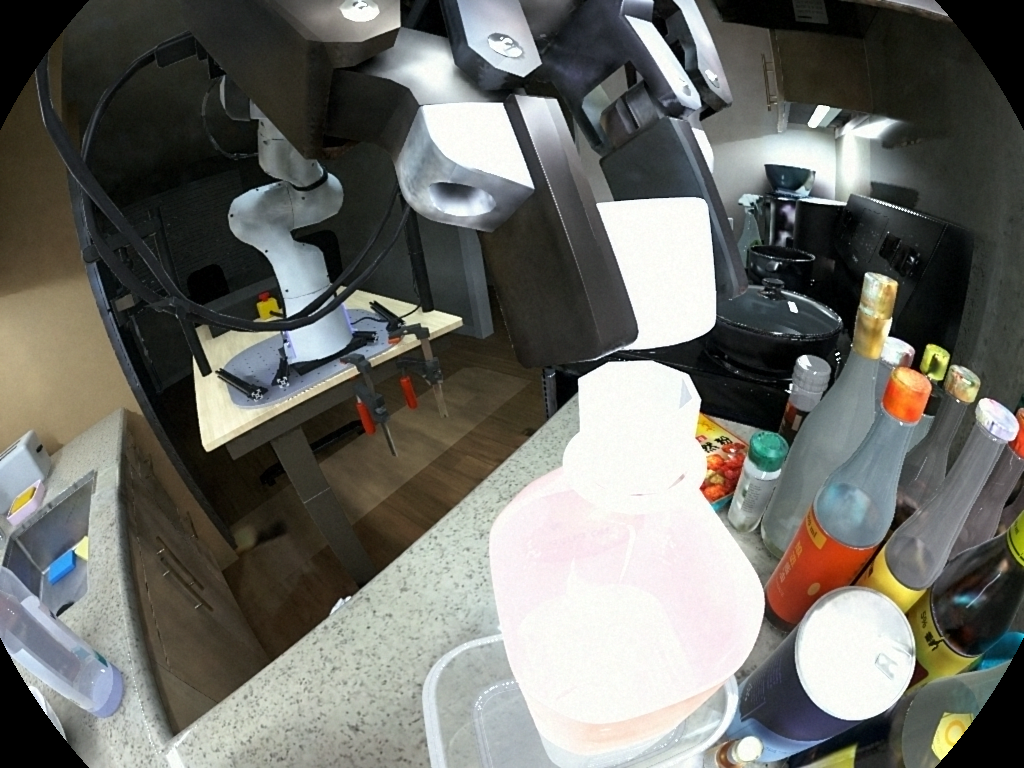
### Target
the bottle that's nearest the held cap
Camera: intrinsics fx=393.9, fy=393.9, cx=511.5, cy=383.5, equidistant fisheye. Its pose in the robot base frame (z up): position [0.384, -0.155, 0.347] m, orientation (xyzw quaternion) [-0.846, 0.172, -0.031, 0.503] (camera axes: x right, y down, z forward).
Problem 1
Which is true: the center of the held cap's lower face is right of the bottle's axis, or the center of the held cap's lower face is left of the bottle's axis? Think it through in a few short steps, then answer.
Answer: Leading end at x=630, y=322, bottle at x=637, y=388
Gap along the axis ≈ 14.0 mm
Pushed straight on, it lands at x=629, y=386
Its miss has a component of 8.3 px left
Scale that way ≈ 4.9 px/mm
Offset = 8.3 / 4.9 = 1.7 mm
So: Left
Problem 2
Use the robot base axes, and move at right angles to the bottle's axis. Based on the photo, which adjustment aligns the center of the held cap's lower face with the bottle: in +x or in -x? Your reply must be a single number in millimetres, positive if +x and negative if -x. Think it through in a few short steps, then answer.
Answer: Move right ≈ 1.7 mm, along [0.81, -0.58, 0.00]
Move away from the camera ≈ -0.7 mm, along [0.58, 0.81, 0.00]
x: 1.7 × 0.81 + -0.7 × 0.58 = 1.0 mm
So: 1.0
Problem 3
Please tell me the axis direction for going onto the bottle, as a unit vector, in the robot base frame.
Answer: [0.00, 0.00, -1.00]
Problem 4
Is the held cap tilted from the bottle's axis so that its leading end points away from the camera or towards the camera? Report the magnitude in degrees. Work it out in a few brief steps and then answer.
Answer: If it were straight, the held cap would be seen about 69° from end-on
It's seen about 73° from end-on
Its top leans 73 - 69 = 4° away from the camera, so its leading end points towards the camera
So: Towards, 4°
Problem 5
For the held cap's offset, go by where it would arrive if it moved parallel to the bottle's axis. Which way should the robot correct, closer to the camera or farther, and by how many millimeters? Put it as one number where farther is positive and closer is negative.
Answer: -0.7 mm
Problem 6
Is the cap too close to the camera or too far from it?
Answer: Too far
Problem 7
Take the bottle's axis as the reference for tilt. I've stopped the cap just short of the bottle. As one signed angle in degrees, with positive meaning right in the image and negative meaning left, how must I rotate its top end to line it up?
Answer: 3°
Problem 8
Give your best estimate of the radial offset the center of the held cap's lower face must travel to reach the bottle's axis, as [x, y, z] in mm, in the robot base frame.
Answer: [1.0, -1.5, 0.0]
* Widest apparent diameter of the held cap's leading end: 167 px
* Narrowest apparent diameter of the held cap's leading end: 50 px
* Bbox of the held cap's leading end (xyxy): [547, 301, 714, 351]
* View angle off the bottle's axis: 59°
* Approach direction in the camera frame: [0.12, 0.86, 0.49]
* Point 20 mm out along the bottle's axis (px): x=639, y=292
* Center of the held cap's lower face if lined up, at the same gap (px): x=639, y=323
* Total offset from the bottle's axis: 1.8 mm
